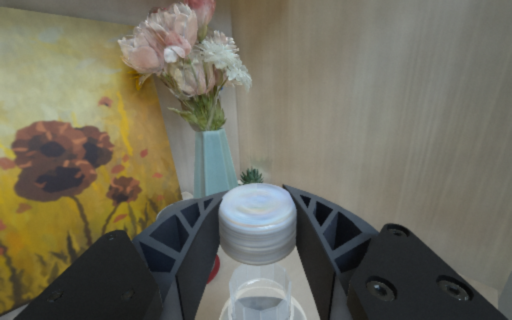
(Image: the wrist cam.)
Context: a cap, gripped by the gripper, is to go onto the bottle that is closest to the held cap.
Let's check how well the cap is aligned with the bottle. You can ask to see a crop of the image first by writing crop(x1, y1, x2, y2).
crop(190, 130, 380, 320)
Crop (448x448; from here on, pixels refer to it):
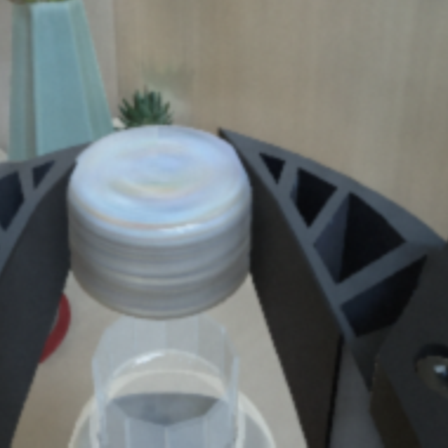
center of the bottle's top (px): (165, 358)
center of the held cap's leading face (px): (160, 244)
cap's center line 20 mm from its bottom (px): (159, 169)
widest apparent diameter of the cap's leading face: 185 px
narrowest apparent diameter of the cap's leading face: 132 px
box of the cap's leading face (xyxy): [68, 189, 253, 322]
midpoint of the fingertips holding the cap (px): (158, 156)
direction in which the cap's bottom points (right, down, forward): [0.02, 0.92, 0.39]
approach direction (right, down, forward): [0.04, 0.95, 0.32]
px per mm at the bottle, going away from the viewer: 3.6
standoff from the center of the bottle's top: 0.0307 m
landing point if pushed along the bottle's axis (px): (164, 349)
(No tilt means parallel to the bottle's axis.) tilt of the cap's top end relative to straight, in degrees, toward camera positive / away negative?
+4.0°
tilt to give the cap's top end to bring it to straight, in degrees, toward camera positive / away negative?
-4.0°
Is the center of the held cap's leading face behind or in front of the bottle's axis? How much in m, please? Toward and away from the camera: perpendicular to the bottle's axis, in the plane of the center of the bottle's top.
behind, 0.0027 m
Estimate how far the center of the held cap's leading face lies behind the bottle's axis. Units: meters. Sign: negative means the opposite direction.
0.0027
